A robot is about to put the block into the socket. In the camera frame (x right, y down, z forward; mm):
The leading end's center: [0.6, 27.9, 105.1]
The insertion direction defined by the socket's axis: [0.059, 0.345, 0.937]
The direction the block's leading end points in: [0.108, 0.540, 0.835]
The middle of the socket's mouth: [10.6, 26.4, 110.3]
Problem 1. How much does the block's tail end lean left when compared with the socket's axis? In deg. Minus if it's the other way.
+3
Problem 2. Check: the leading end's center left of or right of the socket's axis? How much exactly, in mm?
left, 9.8 mm
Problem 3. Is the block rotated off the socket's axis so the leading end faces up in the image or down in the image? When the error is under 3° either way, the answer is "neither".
down
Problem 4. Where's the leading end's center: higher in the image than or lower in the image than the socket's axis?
lower
